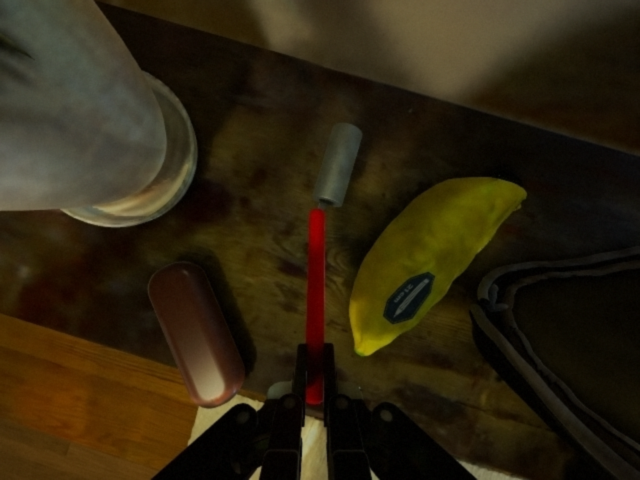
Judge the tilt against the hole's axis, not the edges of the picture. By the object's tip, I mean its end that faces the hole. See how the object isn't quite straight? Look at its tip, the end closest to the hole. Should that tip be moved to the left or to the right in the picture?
Right
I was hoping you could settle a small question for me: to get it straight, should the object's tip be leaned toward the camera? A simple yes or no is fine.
Yes
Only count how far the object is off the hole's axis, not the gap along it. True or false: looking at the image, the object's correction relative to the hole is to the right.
True
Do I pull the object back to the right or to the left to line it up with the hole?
right
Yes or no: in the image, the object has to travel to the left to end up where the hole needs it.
No
